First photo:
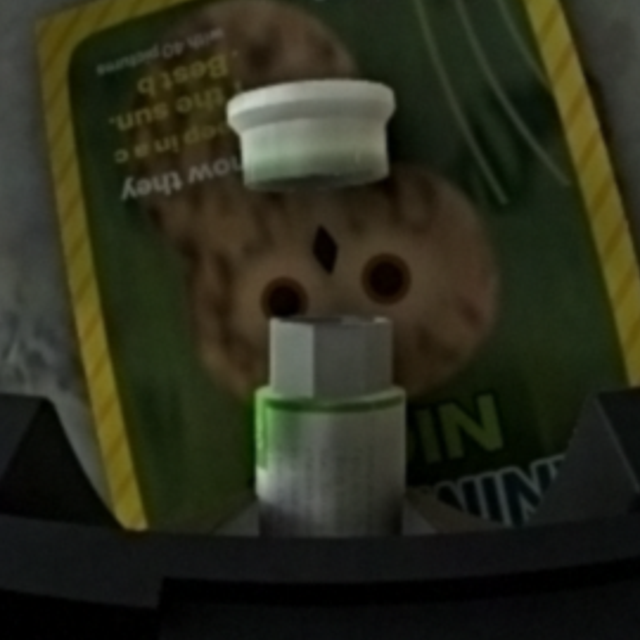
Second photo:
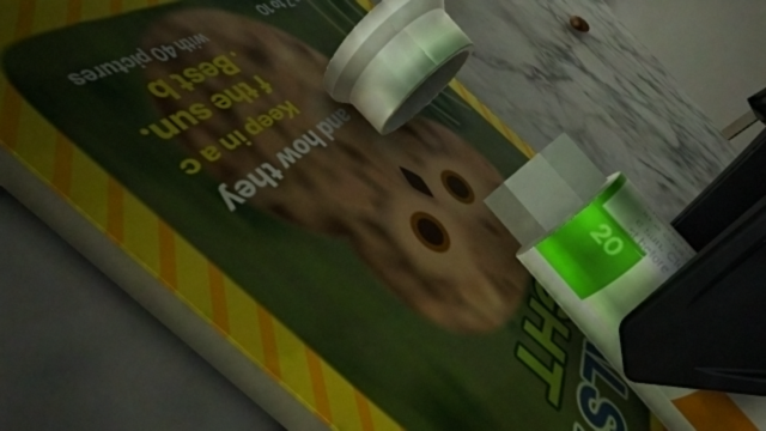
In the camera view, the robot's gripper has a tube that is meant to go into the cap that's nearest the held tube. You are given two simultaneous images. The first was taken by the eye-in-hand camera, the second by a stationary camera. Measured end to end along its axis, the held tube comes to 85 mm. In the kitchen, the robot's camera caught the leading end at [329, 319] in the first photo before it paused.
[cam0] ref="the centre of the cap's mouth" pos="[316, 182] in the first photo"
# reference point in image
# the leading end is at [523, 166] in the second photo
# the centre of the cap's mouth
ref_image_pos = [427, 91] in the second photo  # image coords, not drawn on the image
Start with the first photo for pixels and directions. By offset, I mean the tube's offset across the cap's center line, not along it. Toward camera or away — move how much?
4 mm away from the camera.

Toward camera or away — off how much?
4 mm toward the camera.

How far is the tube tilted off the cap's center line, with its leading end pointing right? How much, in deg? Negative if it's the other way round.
4

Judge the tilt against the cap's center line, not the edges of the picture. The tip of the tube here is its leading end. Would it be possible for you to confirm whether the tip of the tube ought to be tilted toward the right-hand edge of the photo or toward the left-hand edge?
It ought to be tilted toward the left-hand edge.
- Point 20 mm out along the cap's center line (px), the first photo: [324, 282]
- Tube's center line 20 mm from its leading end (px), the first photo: [330, 421]
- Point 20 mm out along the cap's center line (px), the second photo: [486, 156]
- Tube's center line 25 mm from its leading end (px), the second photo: [600, 252]
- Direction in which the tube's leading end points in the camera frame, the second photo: [-0.64, -0.76, 0.12]
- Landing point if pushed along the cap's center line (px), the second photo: [441, 77]
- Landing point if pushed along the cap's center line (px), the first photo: [318, 179]
